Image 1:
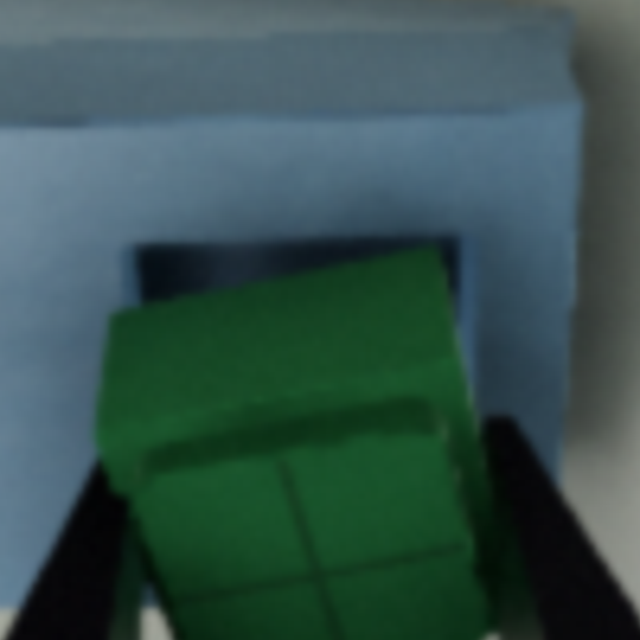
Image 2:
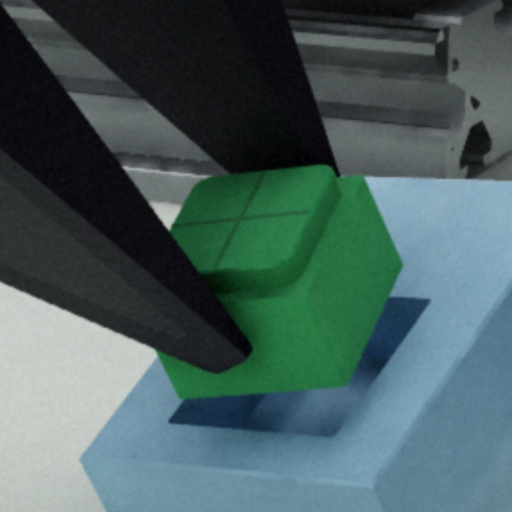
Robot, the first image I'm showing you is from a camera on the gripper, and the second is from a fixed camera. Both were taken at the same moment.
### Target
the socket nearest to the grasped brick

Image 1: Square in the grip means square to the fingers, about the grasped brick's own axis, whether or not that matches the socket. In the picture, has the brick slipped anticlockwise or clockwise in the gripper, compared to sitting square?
anticlockwise
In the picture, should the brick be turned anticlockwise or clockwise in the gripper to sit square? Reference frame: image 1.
clockwise
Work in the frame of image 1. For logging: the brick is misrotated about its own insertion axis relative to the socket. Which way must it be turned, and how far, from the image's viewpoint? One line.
clockwise 11 degrees
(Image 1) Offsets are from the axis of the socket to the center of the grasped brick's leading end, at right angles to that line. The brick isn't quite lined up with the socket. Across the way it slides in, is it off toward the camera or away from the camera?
toward
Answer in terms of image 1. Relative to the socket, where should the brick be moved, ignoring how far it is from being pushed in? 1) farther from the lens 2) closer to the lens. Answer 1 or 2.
1
